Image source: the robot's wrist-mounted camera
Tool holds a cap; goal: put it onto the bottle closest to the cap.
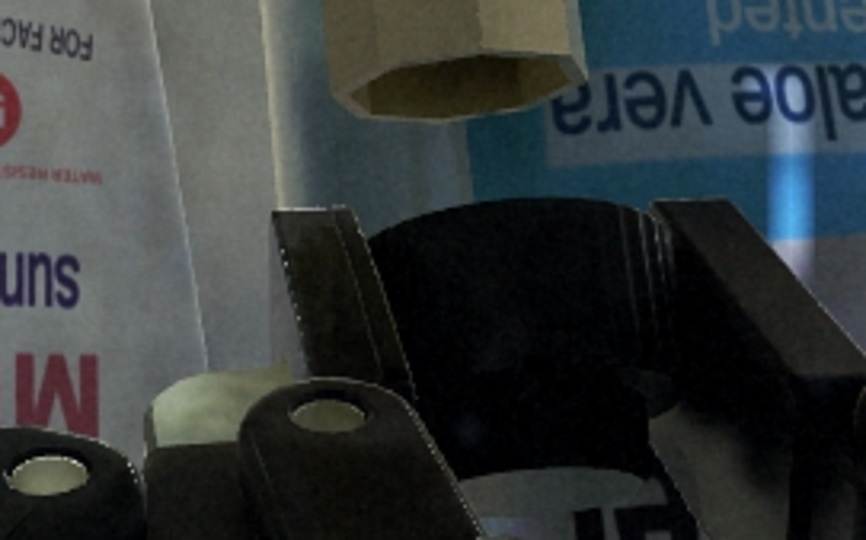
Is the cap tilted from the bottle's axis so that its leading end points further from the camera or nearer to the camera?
Further
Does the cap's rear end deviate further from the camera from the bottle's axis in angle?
No
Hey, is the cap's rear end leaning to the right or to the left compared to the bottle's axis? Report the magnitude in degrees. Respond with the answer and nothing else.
Right, 1°
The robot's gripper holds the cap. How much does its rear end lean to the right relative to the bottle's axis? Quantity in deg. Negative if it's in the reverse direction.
1
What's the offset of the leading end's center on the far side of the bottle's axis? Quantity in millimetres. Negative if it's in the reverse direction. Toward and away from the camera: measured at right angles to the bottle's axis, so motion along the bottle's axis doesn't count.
1
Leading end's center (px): (503, 254)
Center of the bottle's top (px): (459, 88)
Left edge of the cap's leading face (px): (342, 271)
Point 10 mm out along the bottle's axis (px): (471, 201)
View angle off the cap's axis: 71°
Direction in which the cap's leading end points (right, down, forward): [-0.04, -0.92, 0.40]
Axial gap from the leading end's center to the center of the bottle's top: 15 mm
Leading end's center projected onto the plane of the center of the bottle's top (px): (485, 90)
